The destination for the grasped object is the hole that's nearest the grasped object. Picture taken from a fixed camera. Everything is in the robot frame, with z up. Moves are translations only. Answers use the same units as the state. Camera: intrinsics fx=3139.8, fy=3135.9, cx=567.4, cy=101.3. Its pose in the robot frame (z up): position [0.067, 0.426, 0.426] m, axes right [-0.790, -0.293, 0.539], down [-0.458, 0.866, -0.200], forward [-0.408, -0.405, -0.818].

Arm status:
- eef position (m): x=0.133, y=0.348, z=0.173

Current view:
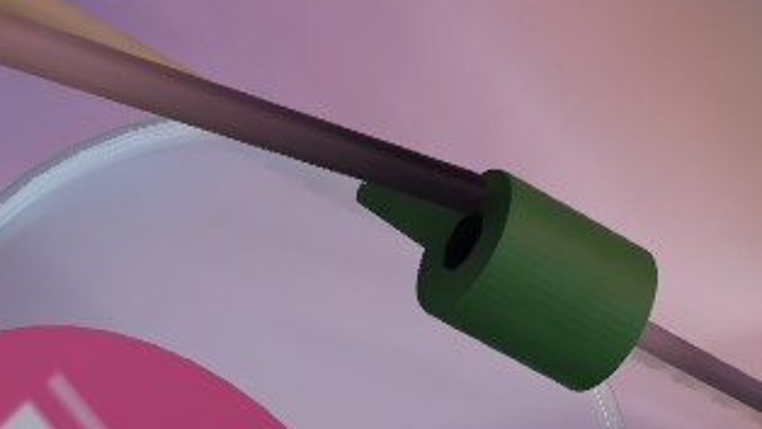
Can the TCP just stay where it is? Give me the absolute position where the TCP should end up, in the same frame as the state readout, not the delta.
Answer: x=0.133, y=0.348, z=0.173

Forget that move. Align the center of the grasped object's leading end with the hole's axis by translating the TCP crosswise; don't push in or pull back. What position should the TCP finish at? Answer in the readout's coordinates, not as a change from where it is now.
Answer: x=0.133, y=0.352, z=0.171
